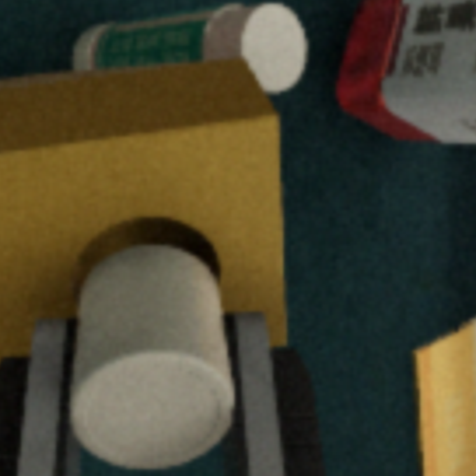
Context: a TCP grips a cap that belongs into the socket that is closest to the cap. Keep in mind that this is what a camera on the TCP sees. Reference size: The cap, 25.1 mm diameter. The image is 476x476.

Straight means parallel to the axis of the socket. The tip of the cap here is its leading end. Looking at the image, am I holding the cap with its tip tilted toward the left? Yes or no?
No

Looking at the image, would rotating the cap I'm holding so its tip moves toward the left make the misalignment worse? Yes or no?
No

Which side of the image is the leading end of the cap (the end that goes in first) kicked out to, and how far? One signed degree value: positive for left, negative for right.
-4°
